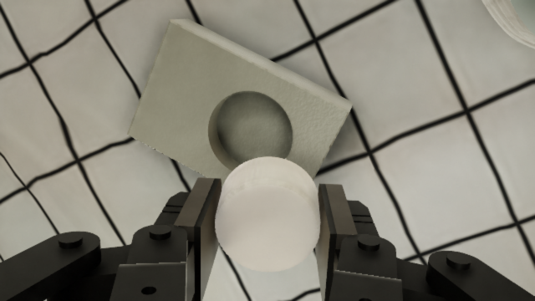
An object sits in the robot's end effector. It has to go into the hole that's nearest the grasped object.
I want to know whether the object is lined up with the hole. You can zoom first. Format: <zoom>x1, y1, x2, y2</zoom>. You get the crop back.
<zoom>130, 11, 420, 301</zoom>
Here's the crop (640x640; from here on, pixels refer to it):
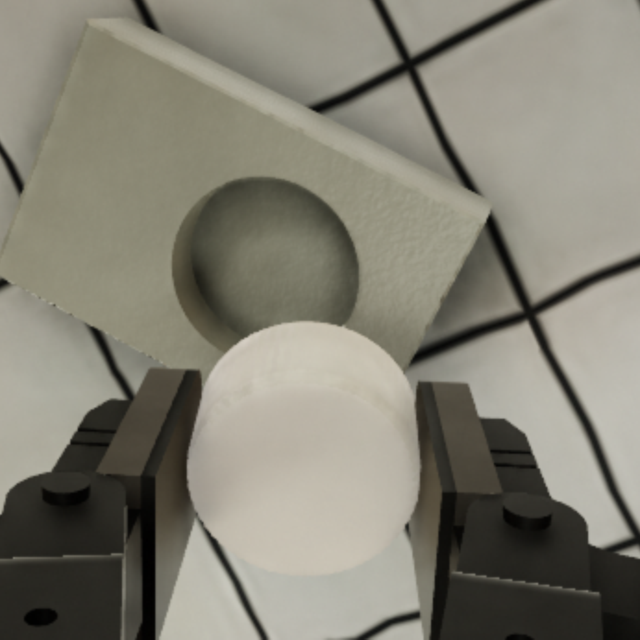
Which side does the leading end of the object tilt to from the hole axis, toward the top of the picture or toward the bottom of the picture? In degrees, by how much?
up, 6°
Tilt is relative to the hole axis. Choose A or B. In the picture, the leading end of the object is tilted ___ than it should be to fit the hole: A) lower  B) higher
B
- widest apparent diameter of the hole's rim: 194 px
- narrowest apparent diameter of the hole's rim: 181 px
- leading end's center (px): [307, 421]
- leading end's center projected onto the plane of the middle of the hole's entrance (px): [344, 362]
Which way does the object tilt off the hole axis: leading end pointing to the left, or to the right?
left
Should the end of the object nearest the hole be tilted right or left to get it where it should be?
right
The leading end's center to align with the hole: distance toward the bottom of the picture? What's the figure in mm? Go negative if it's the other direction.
-15
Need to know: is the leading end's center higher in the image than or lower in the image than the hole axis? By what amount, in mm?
lower, 15 mm
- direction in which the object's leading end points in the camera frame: [0.04, -0.37, 0.93]
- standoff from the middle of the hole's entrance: 28 mm
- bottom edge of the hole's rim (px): [264, 365]
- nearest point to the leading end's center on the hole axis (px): [213, 317]
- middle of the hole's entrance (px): [263, 273]
